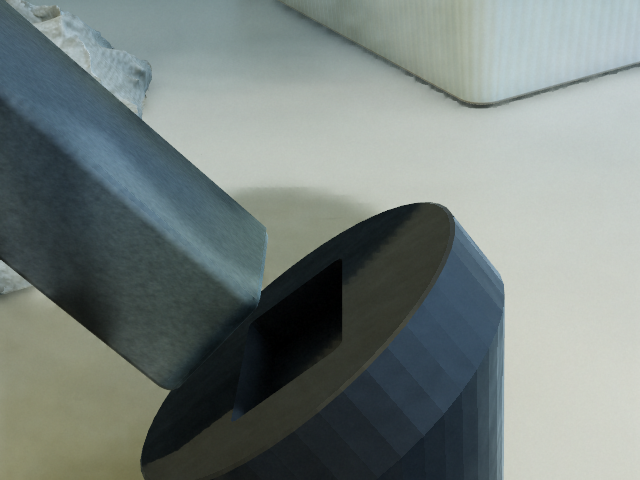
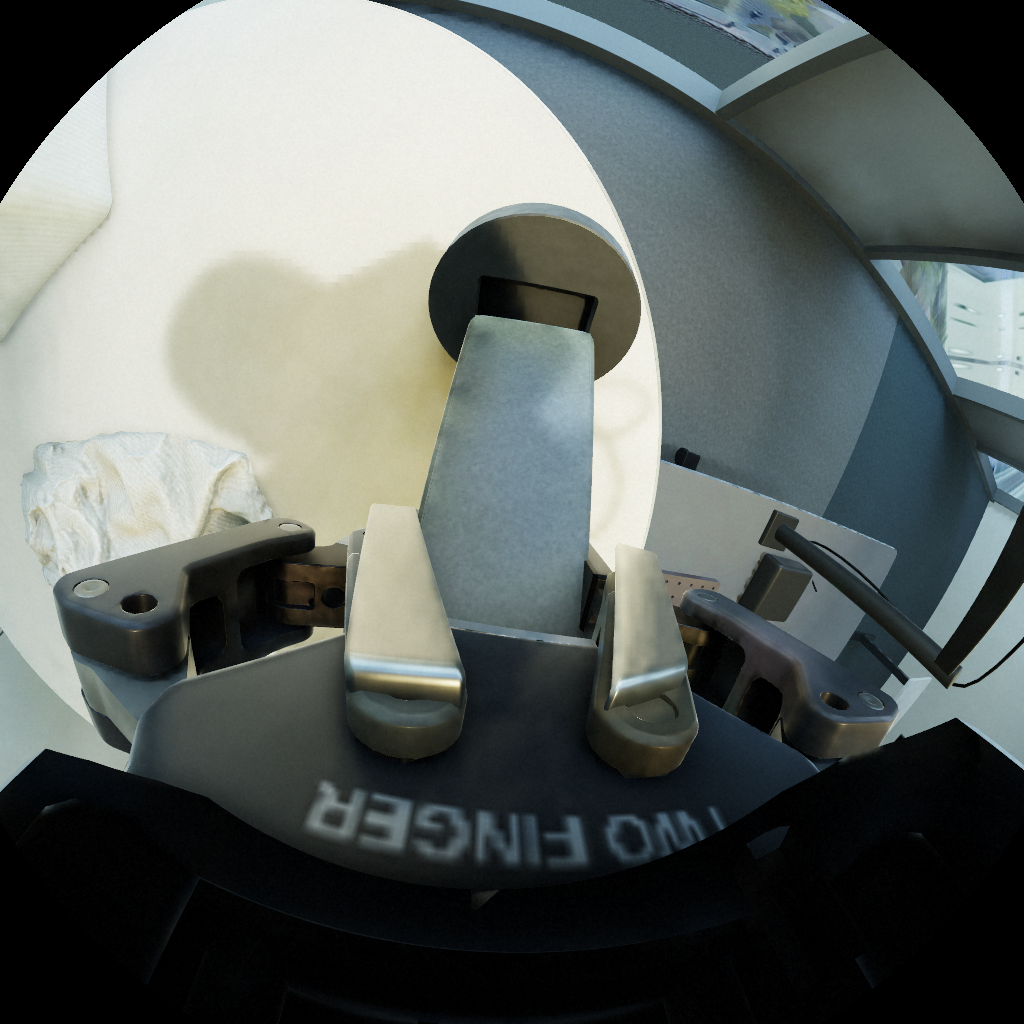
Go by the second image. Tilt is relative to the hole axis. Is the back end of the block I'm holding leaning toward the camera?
No.

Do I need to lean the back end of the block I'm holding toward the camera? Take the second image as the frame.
Yes.

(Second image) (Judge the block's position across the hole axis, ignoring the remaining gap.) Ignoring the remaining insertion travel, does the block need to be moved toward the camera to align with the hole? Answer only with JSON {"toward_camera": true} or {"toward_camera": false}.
{"toward_camera": true}

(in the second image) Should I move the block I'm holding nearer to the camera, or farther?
I should move it nearer.

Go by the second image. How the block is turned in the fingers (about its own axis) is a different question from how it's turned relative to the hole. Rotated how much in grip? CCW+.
+3°
